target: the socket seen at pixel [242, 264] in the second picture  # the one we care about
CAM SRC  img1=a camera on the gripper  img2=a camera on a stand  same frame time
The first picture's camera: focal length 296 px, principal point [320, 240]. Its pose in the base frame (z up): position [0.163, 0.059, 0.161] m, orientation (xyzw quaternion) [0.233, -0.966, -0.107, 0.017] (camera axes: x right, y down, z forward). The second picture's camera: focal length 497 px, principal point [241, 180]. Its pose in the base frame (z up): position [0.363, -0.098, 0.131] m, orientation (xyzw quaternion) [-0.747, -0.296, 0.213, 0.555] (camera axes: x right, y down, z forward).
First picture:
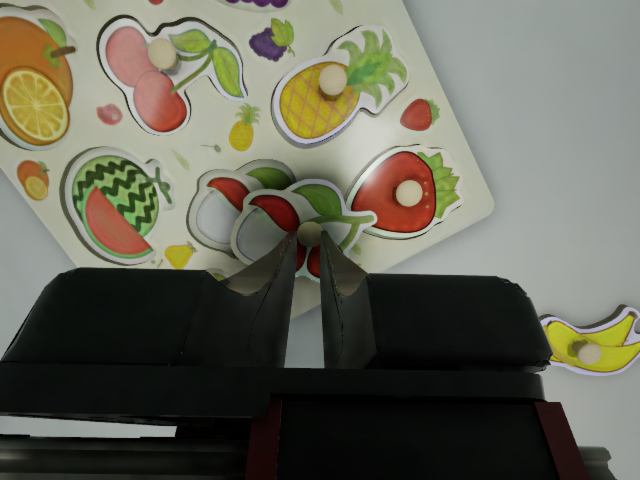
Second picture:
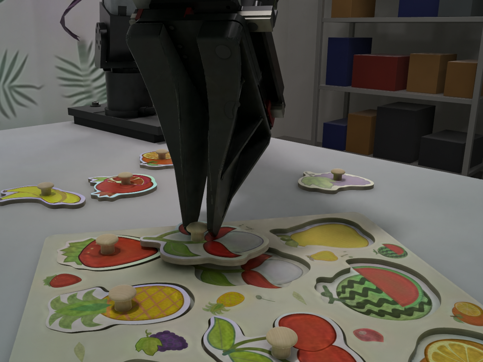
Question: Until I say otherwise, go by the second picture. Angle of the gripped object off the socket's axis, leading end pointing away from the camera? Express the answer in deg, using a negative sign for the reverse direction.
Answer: 0
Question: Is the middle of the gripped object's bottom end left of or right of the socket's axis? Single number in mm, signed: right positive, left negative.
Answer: -22.4
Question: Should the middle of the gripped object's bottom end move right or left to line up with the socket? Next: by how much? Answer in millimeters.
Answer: 22.4 mm right
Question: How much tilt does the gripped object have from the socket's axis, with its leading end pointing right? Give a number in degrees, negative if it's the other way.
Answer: +1
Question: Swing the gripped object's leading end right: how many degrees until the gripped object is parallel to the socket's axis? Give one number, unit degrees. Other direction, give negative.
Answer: -1
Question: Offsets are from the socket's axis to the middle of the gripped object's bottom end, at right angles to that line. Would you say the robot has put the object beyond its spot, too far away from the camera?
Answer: Yes
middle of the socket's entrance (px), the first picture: [254, 211]
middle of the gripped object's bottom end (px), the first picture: [302, 229]
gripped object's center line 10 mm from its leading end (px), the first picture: [301, 233]
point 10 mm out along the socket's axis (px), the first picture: [249, 214]
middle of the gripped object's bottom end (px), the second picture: [204, 246]
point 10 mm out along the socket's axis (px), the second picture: [242, 248]
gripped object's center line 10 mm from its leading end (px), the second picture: [204, 230]
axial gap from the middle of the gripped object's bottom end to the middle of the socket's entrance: 4.3 mm
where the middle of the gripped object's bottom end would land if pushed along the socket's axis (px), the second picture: [204, 252]
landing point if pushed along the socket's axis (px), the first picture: [303, 228]
